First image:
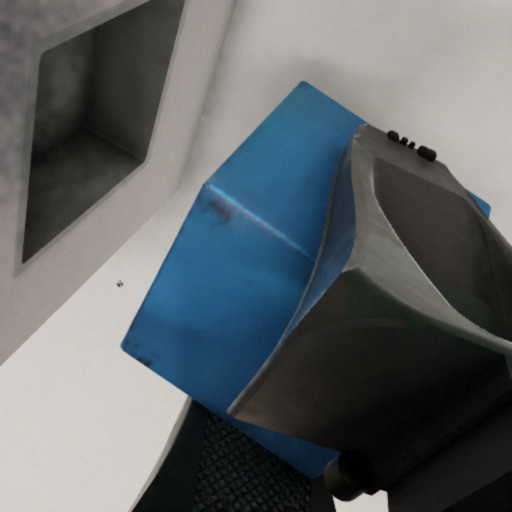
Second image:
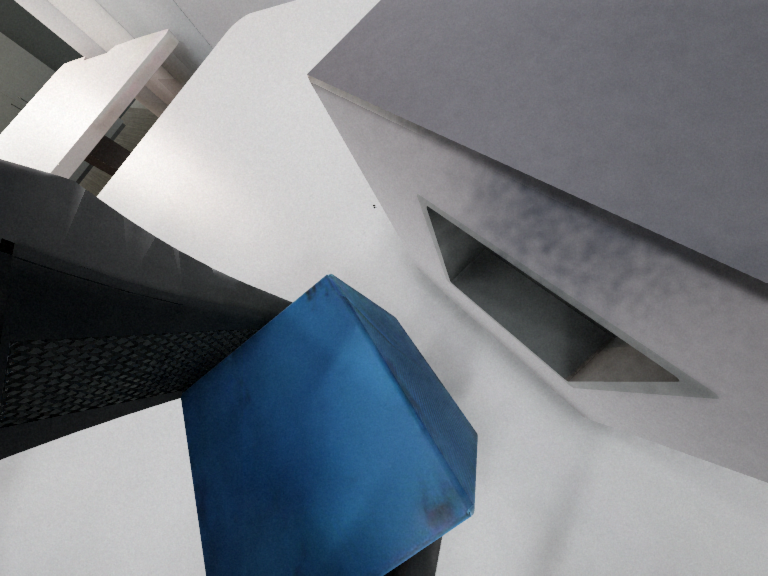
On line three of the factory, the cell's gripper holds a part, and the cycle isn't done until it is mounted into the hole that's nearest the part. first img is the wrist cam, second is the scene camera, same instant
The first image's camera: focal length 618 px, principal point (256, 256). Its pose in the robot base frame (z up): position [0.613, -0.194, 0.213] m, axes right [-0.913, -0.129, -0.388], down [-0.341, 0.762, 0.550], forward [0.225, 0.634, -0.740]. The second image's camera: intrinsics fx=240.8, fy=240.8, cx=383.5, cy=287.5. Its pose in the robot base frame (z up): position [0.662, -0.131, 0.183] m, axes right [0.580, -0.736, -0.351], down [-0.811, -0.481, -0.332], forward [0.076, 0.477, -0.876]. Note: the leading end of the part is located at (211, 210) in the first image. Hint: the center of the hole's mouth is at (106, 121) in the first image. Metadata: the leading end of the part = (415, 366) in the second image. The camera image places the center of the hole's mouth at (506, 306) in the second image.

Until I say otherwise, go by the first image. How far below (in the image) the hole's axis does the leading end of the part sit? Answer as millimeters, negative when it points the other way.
+5.8
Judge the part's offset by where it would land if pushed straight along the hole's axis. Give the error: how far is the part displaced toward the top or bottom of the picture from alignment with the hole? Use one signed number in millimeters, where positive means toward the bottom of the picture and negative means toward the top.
+5.8 mm
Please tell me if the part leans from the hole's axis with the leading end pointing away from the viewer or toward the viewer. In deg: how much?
5° toward
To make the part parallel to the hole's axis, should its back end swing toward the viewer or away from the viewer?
toward
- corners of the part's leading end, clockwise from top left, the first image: (302, 77), (217, 226), (117, 349), (201, 183)
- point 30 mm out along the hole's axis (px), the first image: (226, 187)
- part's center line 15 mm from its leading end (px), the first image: (269, 250)
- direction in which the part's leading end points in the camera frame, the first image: [-0.83, -0.56, 0.00]
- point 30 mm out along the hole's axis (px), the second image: (428, 380)
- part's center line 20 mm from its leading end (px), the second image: (360, 407)
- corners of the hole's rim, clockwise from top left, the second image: (425, 204), (685, 382), (567, 381), (450, 282)
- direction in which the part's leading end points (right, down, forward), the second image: [0.78, -0.62, -0.09]
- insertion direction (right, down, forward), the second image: [0.72, -0.70, -0.02]
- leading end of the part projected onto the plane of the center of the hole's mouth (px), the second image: (494, 291)
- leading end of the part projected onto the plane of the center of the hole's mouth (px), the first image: (94, 145)
